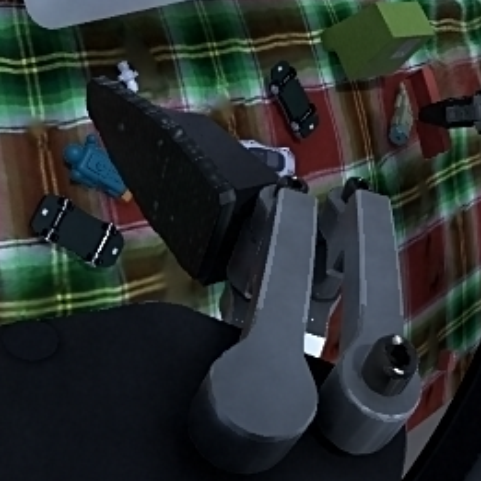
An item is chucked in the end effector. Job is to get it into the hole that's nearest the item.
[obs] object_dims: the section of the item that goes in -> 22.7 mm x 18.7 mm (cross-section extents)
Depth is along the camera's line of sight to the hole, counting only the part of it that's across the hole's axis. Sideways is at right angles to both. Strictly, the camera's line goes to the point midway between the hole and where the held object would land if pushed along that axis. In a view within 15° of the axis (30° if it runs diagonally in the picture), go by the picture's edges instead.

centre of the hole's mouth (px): (405, 48)
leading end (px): (417, 72)
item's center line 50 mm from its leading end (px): (434, 133)
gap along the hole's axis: 23.2 mm
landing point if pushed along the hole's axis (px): (405, 47)
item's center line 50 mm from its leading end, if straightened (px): (441, 129)
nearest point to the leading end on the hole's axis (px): (417, 73)
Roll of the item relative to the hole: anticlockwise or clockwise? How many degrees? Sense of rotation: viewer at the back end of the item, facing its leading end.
Can't tell exactly from this view: somewhere between 13.0 degrees clockwise and 20.0 degrees anticlockwise. A closer look or another angle would help.
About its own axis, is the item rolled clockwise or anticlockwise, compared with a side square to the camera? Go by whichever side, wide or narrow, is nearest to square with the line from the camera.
anticlockwise
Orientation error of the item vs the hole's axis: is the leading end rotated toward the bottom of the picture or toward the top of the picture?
up
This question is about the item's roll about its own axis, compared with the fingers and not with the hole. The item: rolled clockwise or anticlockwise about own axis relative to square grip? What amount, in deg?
Can't tell exactly from this view: somewhere between 14.0 degrees clockwise and 19.0 degrees anticlockwise. A closer look or another angle would help.
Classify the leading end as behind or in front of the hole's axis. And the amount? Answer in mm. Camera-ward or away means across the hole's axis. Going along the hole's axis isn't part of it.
Unclear from this view: somewhere between 14.0 mm in front and 9.0 mm behind. I'd look again from closer, or from another side.
